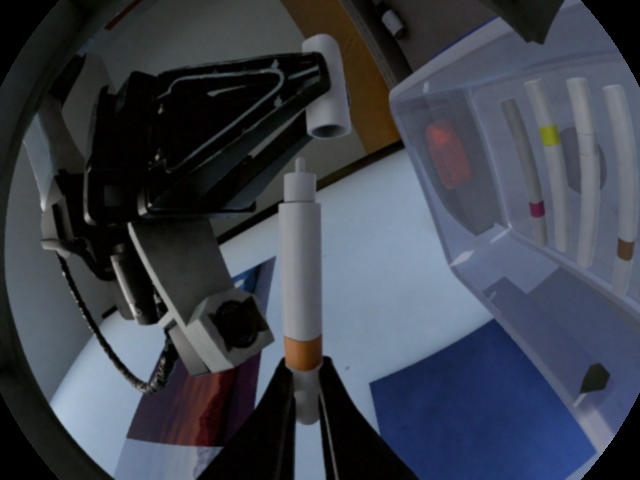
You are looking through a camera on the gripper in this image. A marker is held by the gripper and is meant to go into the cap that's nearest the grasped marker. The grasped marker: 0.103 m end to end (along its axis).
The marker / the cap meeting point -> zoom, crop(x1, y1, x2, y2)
crop(180, 70, 400, 290)
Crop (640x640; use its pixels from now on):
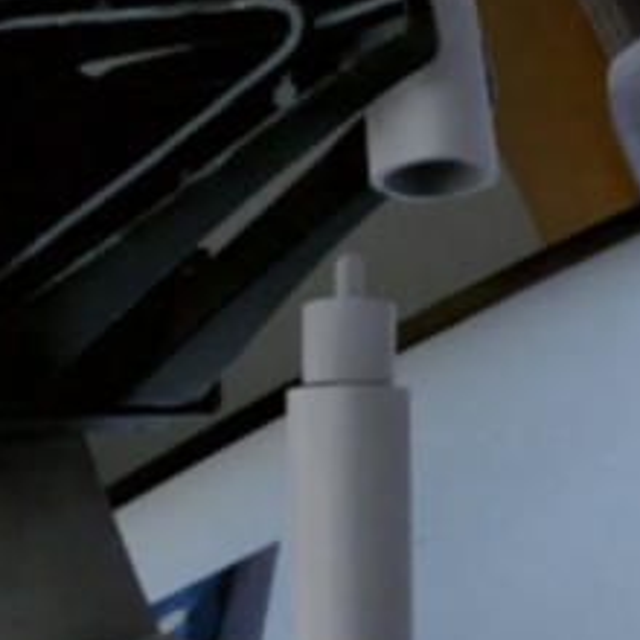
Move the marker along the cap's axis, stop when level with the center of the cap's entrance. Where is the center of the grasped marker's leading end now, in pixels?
[346, 205]
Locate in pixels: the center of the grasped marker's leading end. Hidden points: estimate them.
[349, 253]
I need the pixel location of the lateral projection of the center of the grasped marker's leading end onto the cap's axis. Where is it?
[439, 230]
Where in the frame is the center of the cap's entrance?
[434, 179]
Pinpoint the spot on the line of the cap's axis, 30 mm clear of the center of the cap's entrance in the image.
[458, 458]
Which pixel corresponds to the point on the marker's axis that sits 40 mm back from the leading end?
[353, 604]
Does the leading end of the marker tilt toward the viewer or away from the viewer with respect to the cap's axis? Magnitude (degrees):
Toward, 0.5°
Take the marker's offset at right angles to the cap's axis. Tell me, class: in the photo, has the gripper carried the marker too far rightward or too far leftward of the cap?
It has carried it too far leftward.
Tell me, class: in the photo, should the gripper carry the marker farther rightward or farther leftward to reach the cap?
It should carry it farther rightward.
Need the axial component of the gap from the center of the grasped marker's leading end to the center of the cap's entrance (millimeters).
5.8 mm
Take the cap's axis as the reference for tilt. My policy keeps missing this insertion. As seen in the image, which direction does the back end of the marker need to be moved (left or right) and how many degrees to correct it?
Right, 3.8 degrees
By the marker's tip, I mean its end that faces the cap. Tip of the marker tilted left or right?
Right
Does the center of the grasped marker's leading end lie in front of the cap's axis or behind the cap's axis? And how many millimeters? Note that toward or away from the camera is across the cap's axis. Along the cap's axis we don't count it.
Behind, 6.3 mm
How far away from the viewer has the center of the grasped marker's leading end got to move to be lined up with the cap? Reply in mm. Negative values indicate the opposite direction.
-6.3
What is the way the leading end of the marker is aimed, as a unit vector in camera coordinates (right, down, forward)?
[-0.01, -1.00, -0.08]
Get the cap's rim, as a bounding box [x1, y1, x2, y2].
[383, 159, 486, 197]
